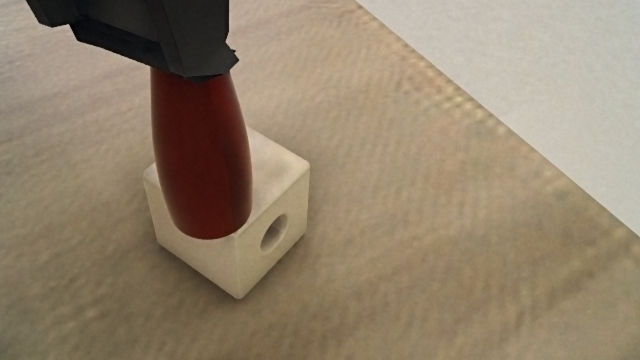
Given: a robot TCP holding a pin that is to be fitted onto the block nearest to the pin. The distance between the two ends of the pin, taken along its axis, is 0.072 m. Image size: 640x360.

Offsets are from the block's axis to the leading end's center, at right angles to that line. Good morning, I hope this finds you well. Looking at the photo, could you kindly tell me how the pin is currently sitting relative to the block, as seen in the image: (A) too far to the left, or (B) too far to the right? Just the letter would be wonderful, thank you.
A

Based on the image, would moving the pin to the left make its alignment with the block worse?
Yes

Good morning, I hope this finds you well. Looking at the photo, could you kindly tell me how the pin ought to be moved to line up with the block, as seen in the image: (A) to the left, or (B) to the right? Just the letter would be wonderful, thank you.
B

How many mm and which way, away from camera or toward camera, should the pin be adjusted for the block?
14.6 mm away from the camera.

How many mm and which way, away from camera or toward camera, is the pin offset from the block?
14.6 mm toward the camera.

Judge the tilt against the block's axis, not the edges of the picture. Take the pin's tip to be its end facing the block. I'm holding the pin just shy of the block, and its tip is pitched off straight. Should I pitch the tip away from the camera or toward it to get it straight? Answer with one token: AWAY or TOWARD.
AWAY

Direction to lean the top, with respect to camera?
Toward the camera.

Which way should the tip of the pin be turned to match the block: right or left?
Left

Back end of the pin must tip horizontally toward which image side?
Right

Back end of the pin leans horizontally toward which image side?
Left
